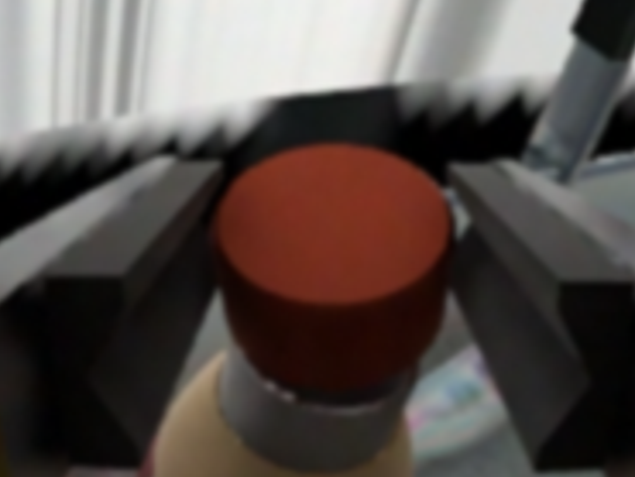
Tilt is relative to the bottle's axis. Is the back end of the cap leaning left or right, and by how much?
Left, 12°
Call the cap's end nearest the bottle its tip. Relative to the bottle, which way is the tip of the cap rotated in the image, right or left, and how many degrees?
Right, 12 degrees
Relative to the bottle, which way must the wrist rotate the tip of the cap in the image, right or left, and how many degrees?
Left, 12 degrees
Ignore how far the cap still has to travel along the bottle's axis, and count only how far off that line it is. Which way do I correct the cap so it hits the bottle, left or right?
right
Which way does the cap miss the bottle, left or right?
left
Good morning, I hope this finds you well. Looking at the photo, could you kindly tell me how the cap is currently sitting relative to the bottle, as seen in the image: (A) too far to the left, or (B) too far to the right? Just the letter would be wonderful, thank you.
A
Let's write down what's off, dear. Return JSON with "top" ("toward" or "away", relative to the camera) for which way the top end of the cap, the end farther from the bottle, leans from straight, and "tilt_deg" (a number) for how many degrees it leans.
{"top": "toward", "tilt_deg": 8}
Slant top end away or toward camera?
away
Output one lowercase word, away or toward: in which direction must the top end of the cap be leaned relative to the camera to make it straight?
away
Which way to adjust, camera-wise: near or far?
Near.
